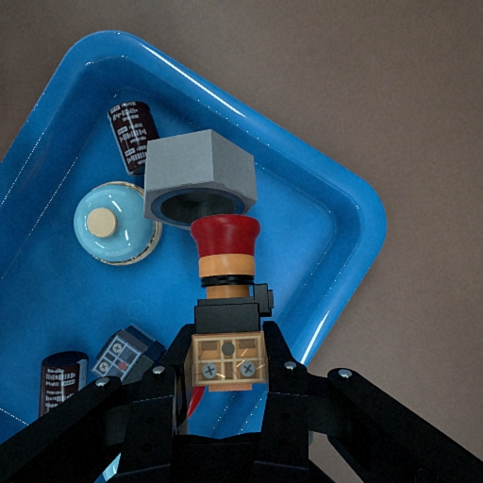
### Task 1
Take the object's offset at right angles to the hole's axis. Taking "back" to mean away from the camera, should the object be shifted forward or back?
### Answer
back

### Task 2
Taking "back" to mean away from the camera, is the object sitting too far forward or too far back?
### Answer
too far forward

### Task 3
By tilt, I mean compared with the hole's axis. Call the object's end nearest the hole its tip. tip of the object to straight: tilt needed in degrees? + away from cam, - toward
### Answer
+6°

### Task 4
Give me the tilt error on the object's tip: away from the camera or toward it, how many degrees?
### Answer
Toward the camera, 6°

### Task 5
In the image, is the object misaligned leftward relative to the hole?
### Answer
No

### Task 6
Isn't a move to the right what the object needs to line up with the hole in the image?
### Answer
No

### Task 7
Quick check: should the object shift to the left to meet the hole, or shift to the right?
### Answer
It should shift to the left.
